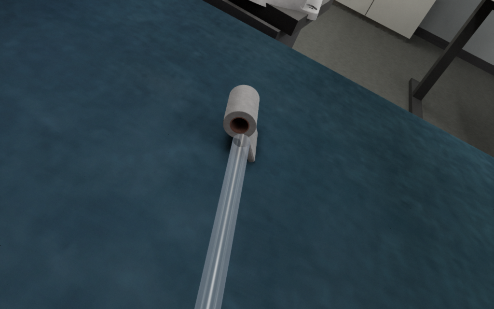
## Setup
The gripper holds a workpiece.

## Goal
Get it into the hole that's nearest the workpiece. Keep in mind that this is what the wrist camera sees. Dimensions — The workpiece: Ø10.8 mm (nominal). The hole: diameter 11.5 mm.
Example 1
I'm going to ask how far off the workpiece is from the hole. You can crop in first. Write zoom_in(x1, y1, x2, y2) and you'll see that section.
zoom_in(190, 100, 290, 200)
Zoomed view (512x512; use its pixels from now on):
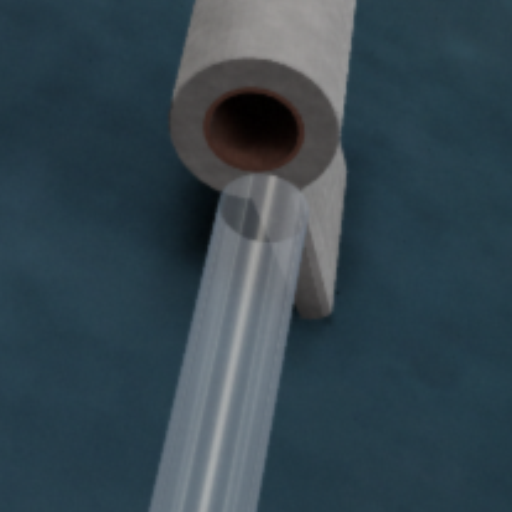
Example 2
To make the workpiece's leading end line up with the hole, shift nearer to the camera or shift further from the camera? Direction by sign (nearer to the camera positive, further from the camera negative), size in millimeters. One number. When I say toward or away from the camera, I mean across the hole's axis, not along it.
-2.8
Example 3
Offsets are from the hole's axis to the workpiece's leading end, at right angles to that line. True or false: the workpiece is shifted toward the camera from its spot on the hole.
True
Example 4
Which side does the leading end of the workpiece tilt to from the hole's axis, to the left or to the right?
Right
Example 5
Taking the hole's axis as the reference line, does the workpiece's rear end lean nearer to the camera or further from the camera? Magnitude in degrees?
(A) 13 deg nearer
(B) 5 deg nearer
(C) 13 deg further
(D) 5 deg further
D
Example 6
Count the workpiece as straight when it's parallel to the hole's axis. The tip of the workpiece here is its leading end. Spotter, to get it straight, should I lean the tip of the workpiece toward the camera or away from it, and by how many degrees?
Away from the camera, 5°
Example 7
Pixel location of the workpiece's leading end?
(263, 208)
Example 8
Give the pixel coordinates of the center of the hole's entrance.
(253, 130)
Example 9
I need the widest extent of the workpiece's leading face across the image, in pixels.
90
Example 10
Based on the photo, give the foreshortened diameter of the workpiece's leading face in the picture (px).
67
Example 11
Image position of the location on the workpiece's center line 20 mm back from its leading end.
(240, 324)
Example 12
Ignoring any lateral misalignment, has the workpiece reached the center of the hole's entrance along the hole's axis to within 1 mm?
No
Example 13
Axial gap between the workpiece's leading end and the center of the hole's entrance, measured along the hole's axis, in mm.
20.1 mm
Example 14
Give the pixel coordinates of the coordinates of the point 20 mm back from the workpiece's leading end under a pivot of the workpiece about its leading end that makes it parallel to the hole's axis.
(247, 313)
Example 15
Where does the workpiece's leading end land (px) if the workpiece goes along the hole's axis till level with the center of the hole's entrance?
(278, 116)
